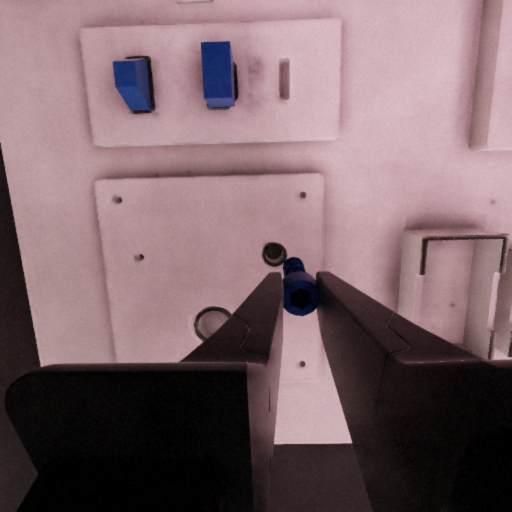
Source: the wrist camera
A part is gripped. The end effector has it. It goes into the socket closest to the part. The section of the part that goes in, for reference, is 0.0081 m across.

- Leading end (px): [293, 266]
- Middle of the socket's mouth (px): [274, 254]
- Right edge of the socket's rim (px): [283, 254]
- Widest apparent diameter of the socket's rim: 18 px
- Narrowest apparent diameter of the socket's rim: 17 px
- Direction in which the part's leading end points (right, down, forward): [0.02, -0.34, 0.94]
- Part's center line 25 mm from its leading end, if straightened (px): [300, 284]
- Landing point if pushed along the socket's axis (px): [286, 249]

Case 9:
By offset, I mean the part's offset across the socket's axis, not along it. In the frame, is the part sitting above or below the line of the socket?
Above

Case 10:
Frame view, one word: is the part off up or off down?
up

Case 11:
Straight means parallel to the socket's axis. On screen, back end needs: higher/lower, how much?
Higher, 8°

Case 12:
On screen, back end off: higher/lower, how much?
Lower, 8°
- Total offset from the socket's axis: 6.5 mm
